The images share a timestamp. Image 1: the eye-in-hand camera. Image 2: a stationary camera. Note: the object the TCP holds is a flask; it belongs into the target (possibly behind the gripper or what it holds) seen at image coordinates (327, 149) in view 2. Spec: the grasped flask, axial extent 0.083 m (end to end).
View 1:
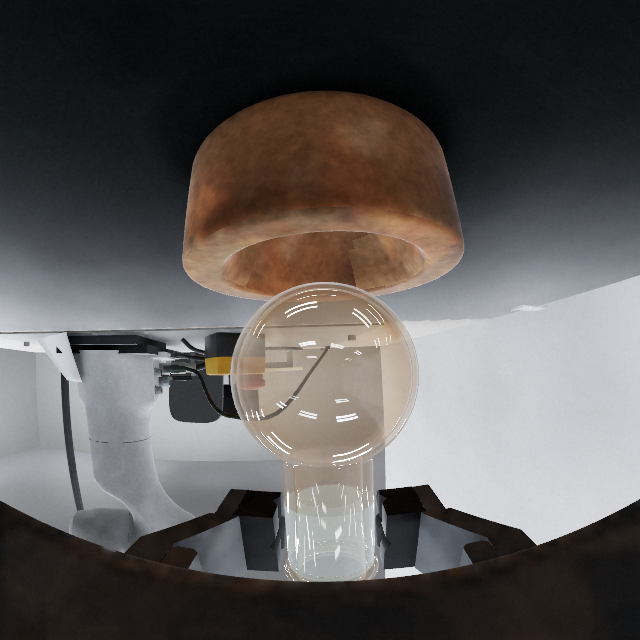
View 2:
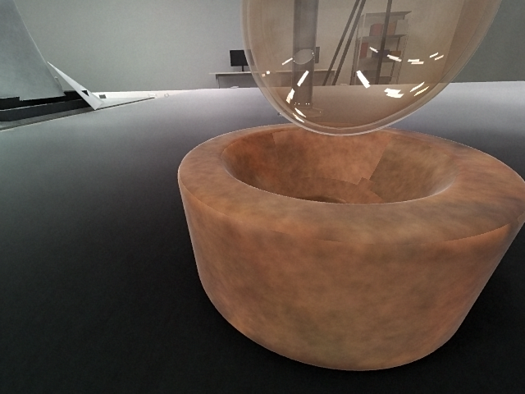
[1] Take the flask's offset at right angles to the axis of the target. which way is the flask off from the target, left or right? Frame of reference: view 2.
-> right

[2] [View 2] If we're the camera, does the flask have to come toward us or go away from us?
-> toward us
